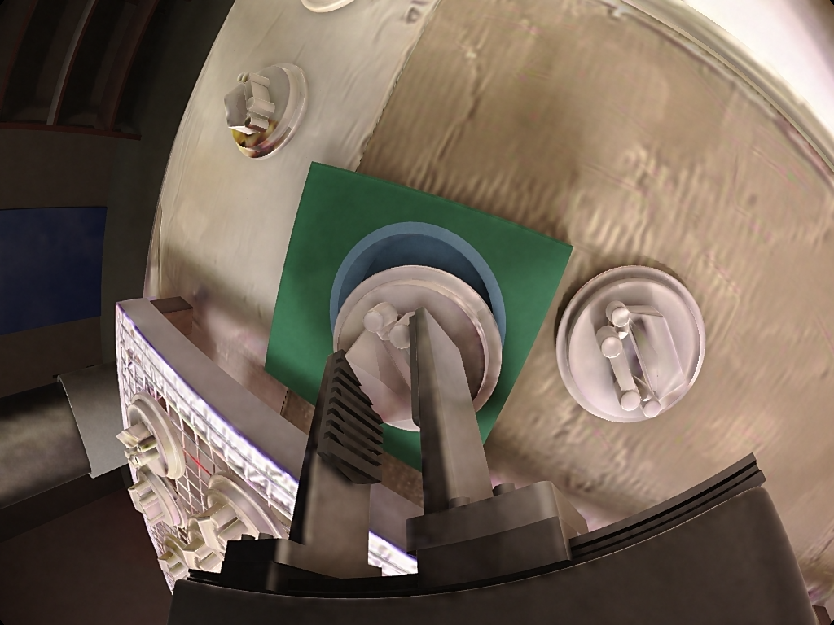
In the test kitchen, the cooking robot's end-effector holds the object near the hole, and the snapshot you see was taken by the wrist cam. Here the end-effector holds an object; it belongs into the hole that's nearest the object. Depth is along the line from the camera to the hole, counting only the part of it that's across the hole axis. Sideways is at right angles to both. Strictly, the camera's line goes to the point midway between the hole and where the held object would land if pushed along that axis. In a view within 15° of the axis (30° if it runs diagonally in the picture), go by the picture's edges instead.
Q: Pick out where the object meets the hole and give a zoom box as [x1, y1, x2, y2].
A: [260, 100, 670, 510]
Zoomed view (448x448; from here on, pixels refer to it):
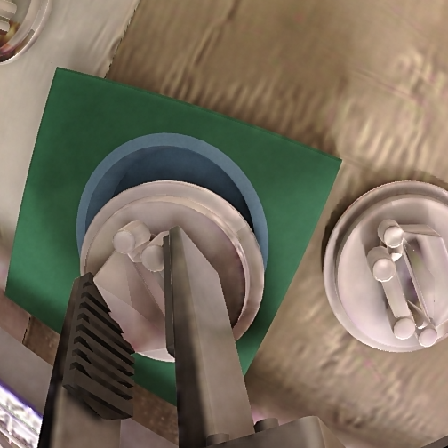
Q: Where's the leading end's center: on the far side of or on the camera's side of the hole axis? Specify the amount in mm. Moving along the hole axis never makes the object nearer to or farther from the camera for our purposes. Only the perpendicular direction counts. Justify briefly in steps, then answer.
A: Leading end at [169, 274], hole at [161, 241]
Gap along the axis ≈ 9.7 mm
Pushed straight in, it lands at [180, 268]
Its miss has a component of 4.7 px towards the camera
Scale that way ≈ 2.33 px/mm
Offset = 4.7 / 2.33 = 2.0 mm
=> camera's side, 2.0 mm
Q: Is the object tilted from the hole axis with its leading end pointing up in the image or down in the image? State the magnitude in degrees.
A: up, 7°
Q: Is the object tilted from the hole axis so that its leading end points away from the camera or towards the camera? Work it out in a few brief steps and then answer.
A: Leading end at [169, 274]
20 mm back along its center line: [153, 293]
If it were straight, that would be at [143, 289]
The difference has a component of 7.1 px towards the camera
At about 2.69 px/mm, that's 7.1 / 2.69 = 2.6 mm
Its tail end leans asin(2.6 / 20) = 7° that way, so its leading end points away from the camera
=> away
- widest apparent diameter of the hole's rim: 187 px
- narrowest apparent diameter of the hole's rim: 167 px
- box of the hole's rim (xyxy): [84, 145, 255, 329]
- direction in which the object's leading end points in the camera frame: [0.24, -0.20, 0.95]
